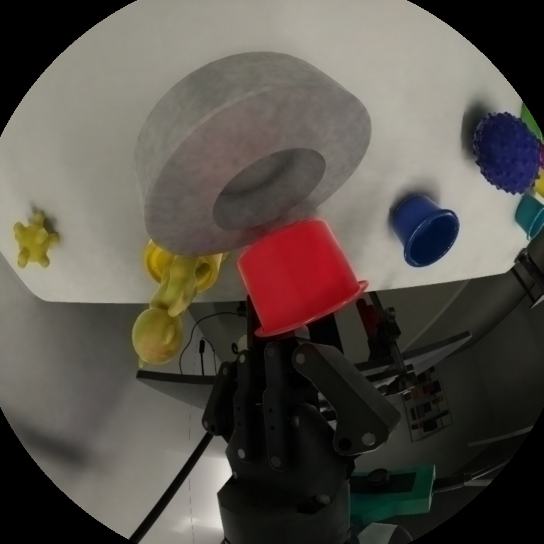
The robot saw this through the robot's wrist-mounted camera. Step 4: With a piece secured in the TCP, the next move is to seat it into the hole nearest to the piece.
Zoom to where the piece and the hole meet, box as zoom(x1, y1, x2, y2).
zoom(140, 130, 390, 380)
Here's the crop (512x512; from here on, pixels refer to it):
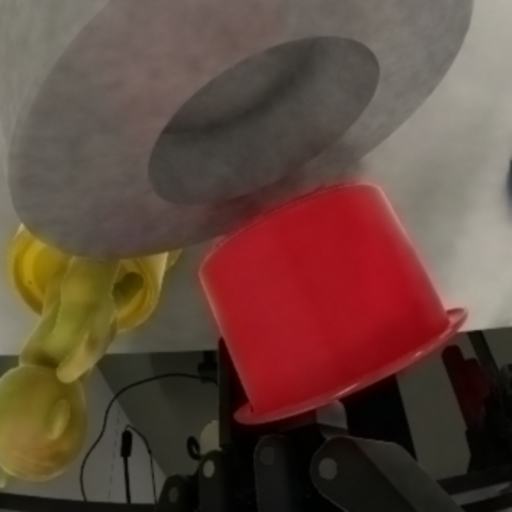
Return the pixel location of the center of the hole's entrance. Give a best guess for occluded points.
(270, 132)
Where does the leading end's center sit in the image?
(288, 228)
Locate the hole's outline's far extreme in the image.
(289, 173)
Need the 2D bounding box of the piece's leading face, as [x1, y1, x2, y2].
[199, 178, 374, 270]
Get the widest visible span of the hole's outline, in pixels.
259 px
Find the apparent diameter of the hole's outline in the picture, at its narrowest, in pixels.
121 px
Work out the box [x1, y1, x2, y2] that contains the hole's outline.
[148, 36, 379, 205]
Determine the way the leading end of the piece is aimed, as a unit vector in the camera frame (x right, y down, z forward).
[-0.41, -0.90, 0.11]
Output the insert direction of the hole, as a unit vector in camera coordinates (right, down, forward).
[-0.47, -0.87, 0.14]
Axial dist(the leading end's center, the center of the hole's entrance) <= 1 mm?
no
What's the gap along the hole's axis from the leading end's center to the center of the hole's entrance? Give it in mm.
16 mm
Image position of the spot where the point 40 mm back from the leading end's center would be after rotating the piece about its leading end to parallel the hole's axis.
(357, 353)
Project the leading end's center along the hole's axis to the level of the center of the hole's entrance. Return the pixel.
(263, 184)
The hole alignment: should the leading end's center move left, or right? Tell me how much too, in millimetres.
right, 8 mm
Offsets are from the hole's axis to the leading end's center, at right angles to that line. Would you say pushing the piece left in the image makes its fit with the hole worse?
Yes
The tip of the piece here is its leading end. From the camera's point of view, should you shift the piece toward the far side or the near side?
The near side
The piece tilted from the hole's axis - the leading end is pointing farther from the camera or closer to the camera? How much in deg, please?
closer, 1.2°
